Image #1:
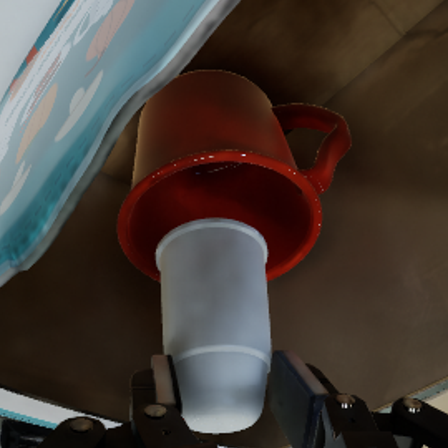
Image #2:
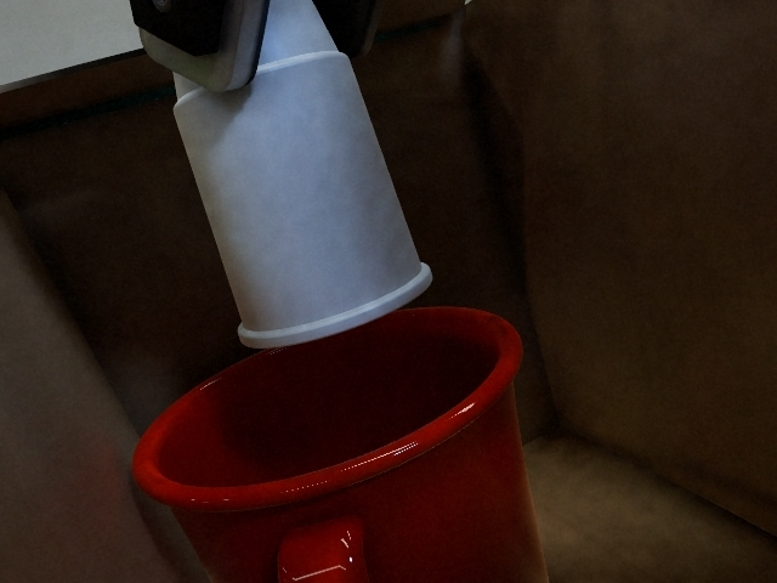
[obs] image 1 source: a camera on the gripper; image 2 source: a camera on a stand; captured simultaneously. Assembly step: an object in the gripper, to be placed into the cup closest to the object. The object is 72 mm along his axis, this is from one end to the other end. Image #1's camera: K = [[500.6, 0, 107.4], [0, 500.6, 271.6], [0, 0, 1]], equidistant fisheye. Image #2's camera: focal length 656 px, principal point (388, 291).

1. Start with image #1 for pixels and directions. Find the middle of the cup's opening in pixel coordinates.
(221, 234)

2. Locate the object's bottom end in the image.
(211, 252)

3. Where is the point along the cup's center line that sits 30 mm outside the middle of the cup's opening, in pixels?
(226, 291)

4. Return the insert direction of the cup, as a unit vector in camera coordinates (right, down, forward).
[0.06, -0.80, 0.59]

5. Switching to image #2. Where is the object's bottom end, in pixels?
(338, 311)

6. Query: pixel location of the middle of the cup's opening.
(326, 379)

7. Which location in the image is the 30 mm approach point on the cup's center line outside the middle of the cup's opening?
(285, 257)

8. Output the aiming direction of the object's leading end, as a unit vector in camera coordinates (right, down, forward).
[0.29, 0.93, 0.22]

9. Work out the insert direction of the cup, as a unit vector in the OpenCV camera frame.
[0.28, 0.93, 0.24]

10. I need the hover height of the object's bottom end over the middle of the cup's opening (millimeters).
14 mm

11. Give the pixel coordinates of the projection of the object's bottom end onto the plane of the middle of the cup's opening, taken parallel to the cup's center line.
(356, 367)

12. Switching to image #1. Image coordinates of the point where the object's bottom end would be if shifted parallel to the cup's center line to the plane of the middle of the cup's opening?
(209, 226)

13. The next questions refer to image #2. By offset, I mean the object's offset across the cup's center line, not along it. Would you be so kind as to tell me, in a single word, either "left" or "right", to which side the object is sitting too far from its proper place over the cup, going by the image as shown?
right

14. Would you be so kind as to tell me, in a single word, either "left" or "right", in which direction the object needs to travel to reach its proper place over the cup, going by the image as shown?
left

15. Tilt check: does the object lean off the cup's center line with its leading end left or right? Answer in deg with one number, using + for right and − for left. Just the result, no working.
+1

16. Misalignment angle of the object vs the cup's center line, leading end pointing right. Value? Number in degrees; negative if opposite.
+1

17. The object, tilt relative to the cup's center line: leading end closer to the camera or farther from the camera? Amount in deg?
closer, 1°

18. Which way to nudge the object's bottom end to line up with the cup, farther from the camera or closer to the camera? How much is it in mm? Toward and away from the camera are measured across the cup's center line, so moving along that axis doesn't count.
closer, 1 mm

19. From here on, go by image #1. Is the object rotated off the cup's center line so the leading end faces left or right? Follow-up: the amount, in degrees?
right, 1°

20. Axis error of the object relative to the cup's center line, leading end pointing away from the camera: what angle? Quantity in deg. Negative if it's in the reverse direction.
-1

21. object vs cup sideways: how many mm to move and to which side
5 mm, right

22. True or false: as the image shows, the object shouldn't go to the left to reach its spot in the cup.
True
